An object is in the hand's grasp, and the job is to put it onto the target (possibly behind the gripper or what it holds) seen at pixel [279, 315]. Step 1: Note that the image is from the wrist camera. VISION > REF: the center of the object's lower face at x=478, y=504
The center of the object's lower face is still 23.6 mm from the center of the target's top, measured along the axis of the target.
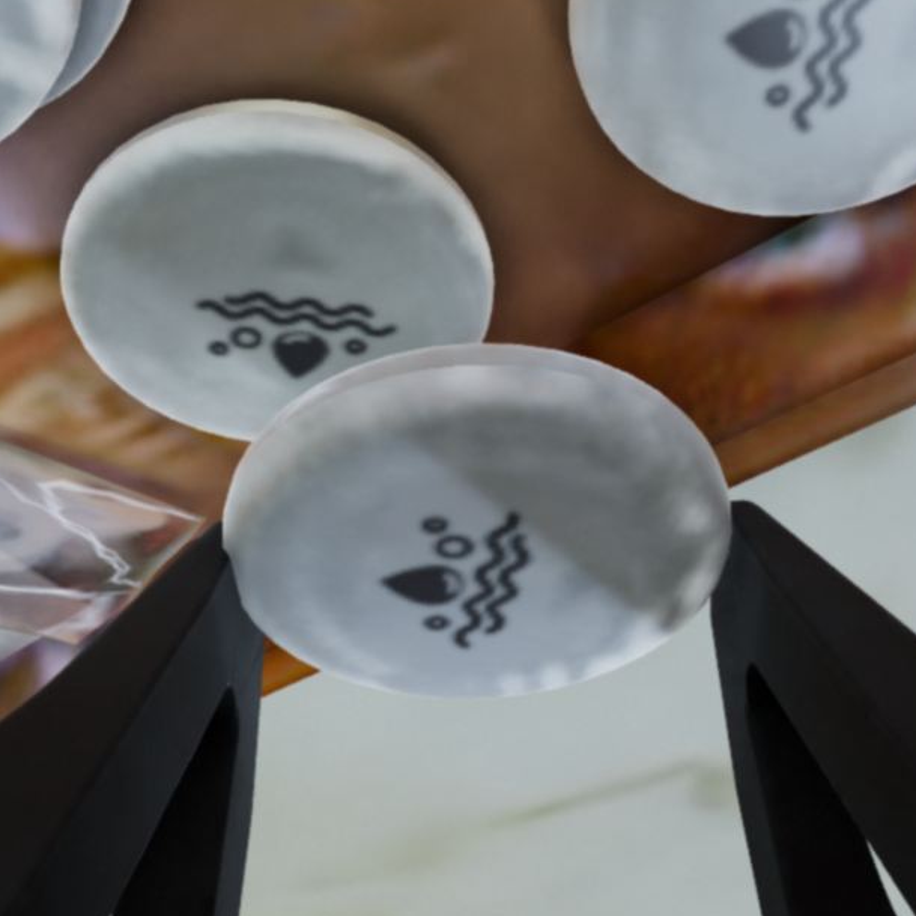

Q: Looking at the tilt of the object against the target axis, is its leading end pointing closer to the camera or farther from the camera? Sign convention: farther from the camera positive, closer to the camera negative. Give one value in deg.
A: 0
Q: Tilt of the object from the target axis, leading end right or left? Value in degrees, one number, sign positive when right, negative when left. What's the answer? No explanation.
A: 0
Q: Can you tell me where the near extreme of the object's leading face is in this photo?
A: x=500, y=332
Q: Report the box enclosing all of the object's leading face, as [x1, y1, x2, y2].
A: [236, 332, 715, 635]
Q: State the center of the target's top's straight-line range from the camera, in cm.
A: 13.0 cm
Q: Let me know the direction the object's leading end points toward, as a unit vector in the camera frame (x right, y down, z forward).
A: [-0.06, -0.70, 0.71]
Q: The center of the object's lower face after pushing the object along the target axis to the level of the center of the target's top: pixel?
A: x=470, y=319
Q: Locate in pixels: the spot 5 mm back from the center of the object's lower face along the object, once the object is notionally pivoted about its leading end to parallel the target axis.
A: x=480, y=550
